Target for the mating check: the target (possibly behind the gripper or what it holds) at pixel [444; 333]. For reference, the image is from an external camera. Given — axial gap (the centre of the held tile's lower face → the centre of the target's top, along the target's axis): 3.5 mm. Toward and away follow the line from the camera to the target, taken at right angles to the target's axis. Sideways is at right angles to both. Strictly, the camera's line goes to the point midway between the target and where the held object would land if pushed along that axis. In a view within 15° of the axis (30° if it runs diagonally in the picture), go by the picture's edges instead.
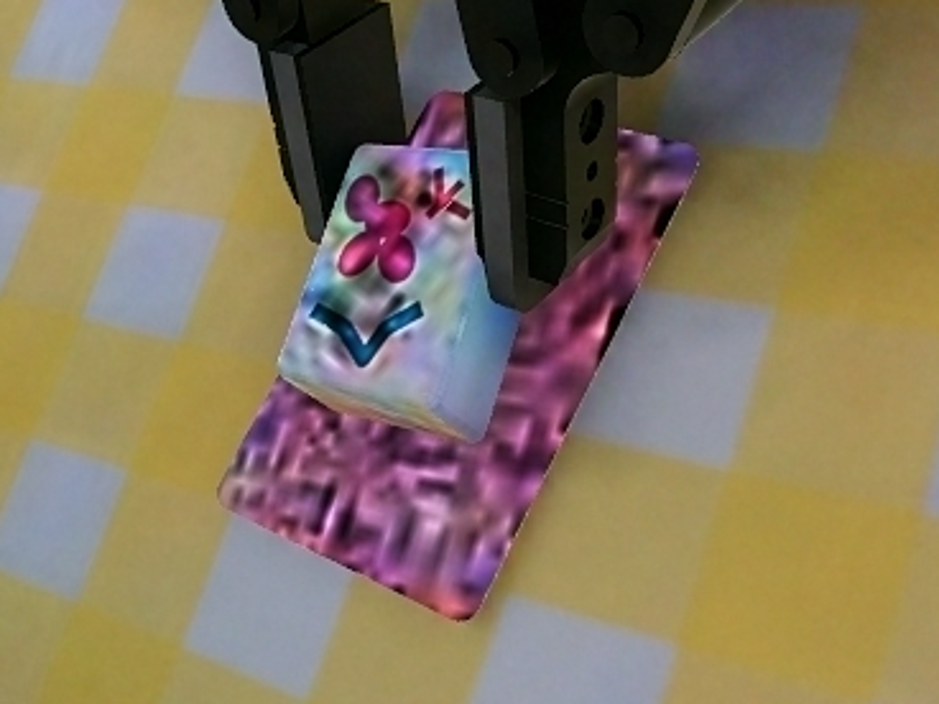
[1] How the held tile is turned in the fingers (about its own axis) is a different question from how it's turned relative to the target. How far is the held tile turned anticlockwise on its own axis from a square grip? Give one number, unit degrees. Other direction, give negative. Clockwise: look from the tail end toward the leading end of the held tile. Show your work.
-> Across its leading end, its midline runs from [404, 429] to [481, 201]
Square in the fingers, that would run from [388, 424] to [497, 205]
So it's rolled about 9° anticlockwise
Final answer: 9

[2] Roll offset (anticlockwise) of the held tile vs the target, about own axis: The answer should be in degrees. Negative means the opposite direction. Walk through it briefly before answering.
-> Across its leading end, its midline runs from [404, 429] to [481, 201]
Matched to the target, that would run from [387, 424] to [498, 205]
So it's rolled about 9° anticlockwise
Final answer: 9
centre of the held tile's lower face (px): [443, 313]
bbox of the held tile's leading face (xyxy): [330, 194, 561, 448]
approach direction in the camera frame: [0.47, 0.33, 0.82]
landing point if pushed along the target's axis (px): [451, 321]
